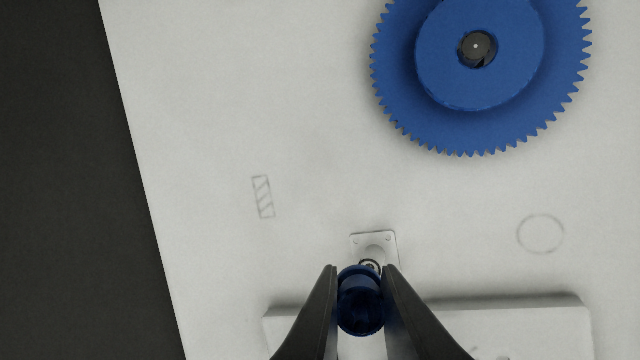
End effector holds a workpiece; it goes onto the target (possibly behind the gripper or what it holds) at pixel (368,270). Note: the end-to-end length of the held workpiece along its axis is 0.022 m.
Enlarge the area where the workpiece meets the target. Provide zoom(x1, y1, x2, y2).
zoom(270, 200, 430, 360)
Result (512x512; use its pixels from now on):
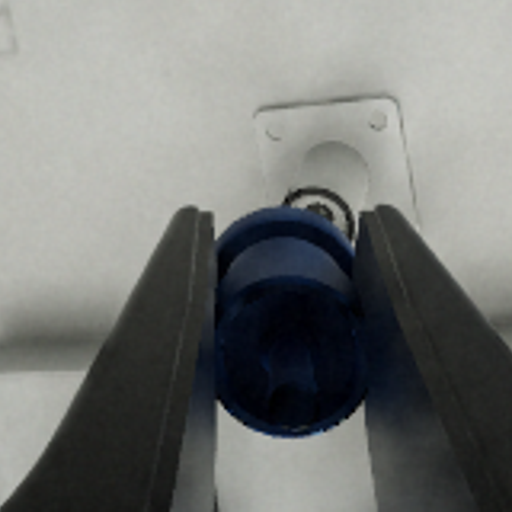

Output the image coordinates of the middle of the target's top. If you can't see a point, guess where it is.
(315, 226)

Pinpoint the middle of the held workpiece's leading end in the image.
(282, 280)

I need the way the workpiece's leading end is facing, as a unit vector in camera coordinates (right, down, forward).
[0.07, -0.11, 0.99]

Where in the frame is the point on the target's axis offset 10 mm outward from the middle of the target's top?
(300, 267)

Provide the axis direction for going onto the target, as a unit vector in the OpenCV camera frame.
[0.28, -0.16, 0.95]

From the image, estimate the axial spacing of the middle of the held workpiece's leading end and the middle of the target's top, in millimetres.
19.0

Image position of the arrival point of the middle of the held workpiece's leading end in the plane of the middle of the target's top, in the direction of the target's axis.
(314, 200)

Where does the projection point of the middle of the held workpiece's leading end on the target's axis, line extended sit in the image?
(284, 310)

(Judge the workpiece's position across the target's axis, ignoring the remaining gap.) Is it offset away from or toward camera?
Toward

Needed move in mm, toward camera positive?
-2.6 mm

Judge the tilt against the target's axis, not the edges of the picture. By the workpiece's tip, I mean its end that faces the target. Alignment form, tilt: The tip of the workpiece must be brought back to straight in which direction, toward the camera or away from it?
The tip must be brought back 7° toward the camera.

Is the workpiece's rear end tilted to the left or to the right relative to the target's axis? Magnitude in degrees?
11° right

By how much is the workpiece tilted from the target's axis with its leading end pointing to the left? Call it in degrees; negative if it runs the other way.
11

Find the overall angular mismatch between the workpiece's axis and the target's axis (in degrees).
13
